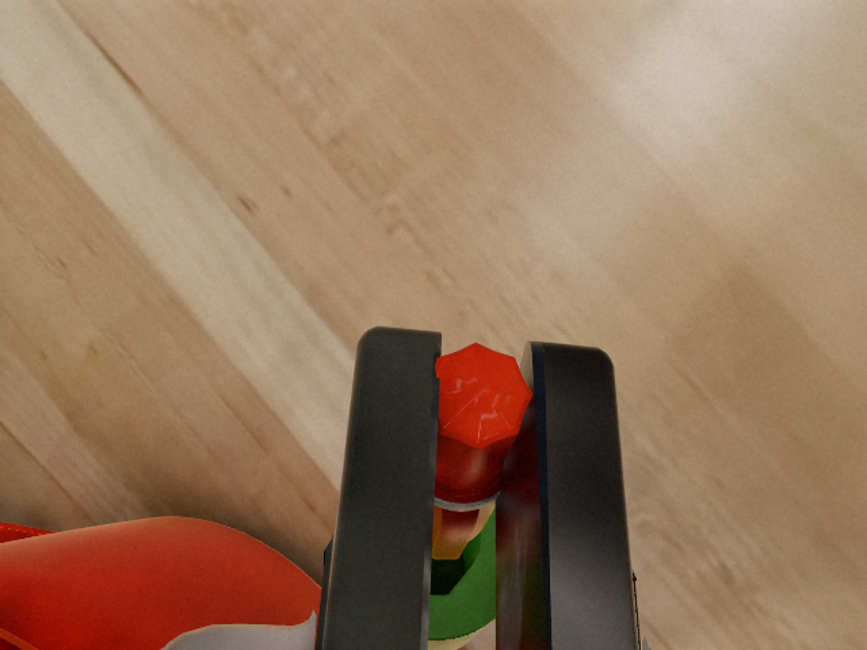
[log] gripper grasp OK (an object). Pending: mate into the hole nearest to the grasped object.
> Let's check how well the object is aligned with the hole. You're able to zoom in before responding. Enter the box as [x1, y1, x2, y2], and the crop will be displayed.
[270, 350, 530, 610]
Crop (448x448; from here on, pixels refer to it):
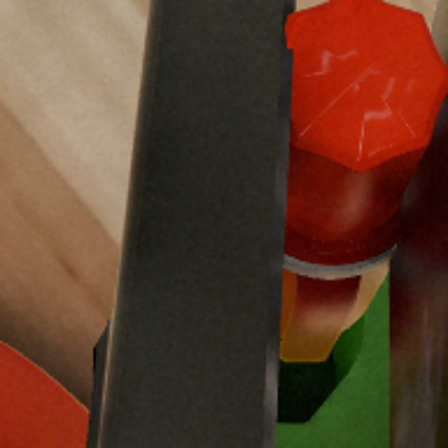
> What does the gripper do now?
It's lined up and straight, so push it straight in.
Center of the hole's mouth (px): (285, 333)
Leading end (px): (302, 274)
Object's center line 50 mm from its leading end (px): (355, 103)
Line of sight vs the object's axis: 9°
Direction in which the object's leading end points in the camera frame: [-0.04, 0.33, 0.94]
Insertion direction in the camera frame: [-0.05, 0.35, 0.93]
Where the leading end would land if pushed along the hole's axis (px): (284, 331)
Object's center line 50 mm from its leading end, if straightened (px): (364, 71)
